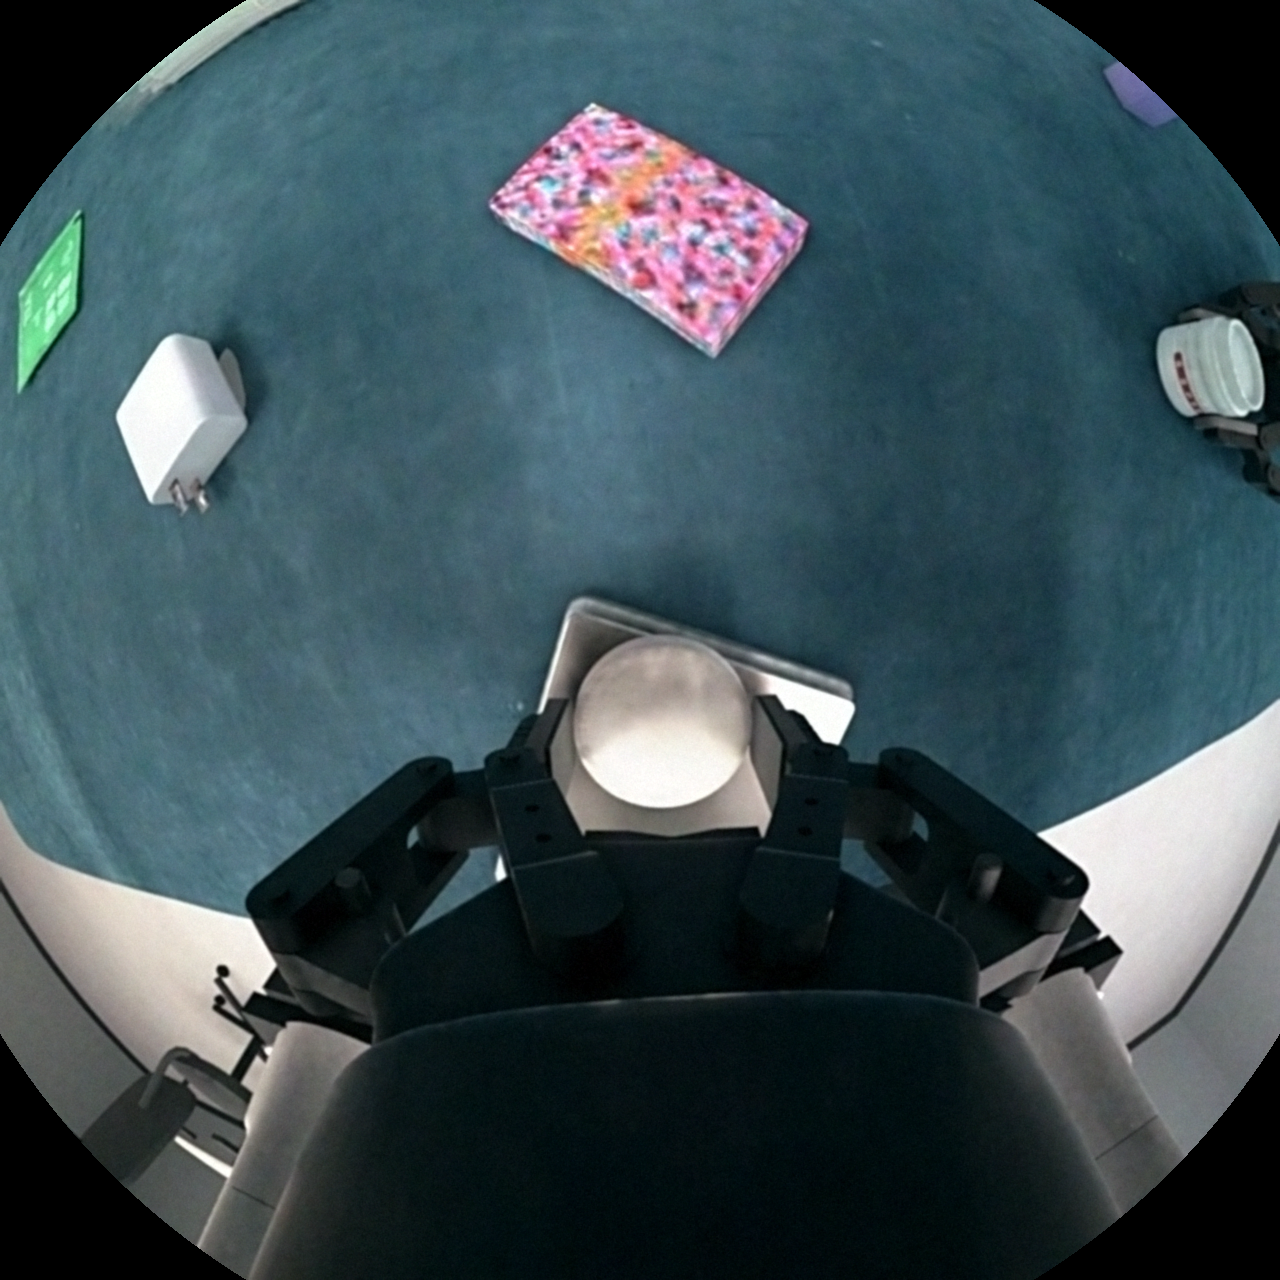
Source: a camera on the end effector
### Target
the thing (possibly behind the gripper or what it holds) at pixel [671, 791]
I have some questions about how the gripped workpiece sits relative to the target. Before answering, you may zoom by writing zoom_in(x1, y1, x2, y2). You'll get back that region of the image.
zoom_in(310, 300, 1020, 1010)
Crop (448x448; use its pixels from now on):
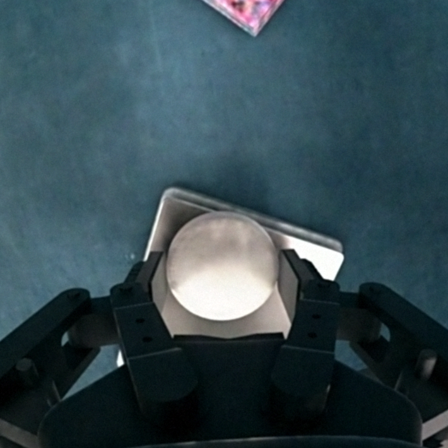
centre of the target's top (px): (227, 309)
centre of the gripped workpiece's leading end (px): (222, 264)
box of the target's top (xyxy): [120, 194, 346, 388]
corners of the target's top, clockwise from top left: (163, 194), (346, 254), (274, 388), (120, 350)
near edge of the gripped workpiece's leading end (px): (217, 211)
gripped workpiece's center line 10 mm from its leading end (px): (222, 272)
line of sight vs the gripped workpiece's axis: 22.8°
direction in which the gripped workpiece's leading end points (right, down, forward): [0.00, -0.24, 0.97]
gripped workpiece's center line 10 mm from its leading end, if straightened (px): (222, 272)
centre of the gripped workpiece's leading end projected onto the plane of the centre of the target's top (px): (222, 263)
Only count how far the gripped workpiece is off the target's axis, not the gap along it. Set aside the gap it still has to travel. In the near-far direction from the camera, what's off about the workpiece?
It's too near the camera.
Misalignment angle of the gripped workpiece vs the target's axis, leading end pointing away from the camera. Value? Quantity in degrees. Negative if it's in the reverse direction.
1.1
